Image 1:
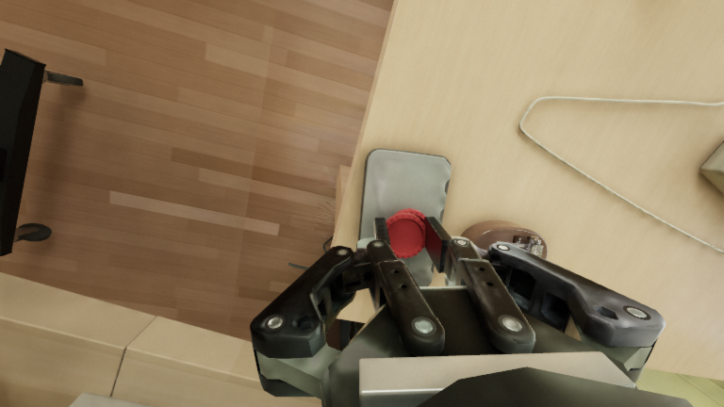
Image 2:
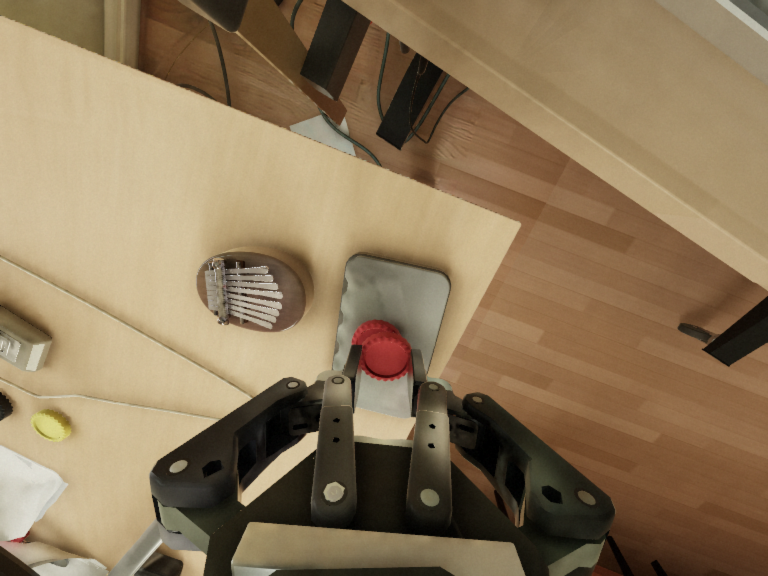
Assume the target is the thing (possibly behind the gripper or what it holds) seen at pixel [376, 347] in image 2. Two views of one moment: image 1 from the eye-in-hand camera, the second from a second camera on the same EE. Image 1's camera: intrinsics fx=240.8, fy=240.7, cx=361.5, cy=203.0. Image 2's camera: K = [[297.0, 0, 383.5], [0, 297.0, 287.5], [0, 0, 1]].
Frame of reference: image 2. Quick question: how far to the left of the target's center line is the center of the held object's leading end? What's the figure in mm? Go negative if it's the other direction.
-7

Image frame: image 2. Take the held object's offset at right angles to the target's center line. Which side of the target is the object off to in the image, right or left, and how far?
Right, 7 mm

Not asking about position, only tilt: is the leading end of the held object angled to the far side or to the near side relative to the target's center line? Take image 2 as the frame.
near side

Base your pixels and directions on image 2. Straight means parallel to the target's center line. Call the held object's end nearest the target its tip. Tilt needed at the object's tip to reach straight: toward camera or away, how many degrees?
Away, 4°
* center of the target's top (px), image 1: (409,231)
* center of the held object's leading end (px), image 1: (403,234)
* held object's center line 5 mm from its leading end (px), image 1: (404,236)
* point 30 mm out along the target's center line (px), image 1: (423,249)
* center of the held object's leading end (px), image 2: (386,353)
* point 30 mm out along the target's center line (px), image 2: (368,376)
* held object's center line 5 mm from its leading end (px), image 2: (385,359)
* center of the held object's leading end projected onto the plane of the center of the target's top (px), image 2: (387,348)
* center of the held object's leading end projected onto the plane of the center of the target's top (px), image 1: (401,231)

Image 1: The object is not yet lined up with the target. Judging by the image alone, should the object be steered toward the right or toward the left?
Toward the right

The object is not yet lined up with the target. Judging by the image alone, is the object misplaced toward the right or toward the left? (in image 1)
Toward the left
